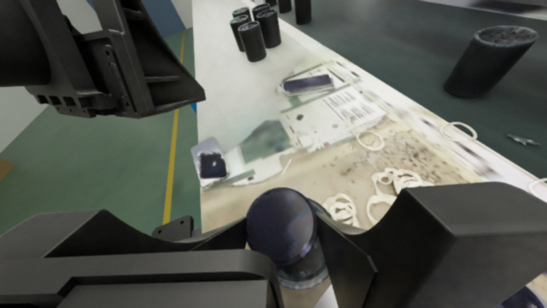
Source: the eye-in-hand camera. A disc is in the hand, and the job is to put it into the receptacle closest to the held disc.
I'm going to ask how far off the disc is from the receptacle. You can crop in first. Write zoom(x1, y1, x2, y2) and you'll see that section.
zoom(190, 158, 340, 308)
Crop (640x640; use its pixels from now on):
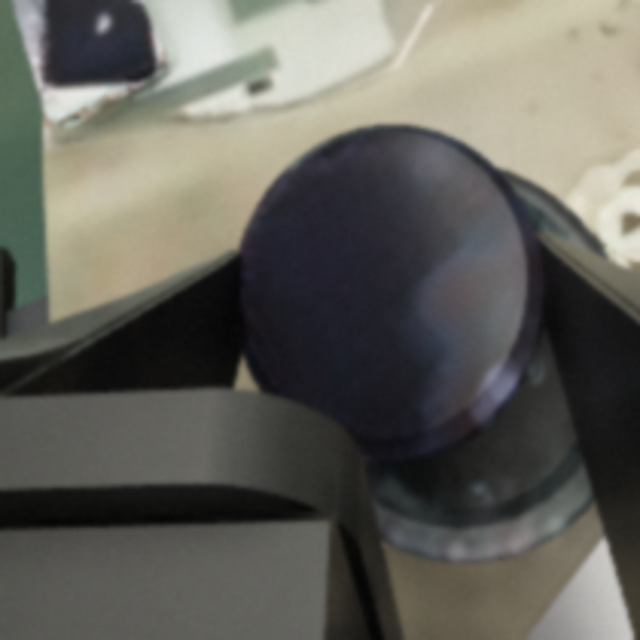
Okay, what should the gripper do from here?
Shift the disc 9.1 mm right and 7.1 mm down in the image. Then guide it straight in.
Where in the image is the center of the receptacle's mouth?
(446,330)
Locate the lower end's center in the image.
(392,284)
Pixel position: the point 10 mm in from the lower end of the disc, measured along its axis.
(382,271)
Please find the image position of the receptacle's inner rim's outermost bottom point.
(460,528)
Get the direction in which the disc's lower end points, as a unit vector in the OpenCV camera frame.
[0.23, 0.57, 0.79]
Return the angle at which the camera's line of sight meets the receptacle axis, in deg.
12
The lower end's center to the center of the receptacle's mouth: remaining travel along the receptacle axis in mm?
Unclear when looking along the axis: roughly 1 to 18 mm. A side view would help.
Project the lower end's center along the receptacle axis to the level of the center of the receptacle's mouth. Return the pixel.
(399,295)
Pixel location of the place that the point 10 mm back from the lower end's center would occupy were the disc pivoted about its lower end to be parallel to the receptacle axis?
(382,270)
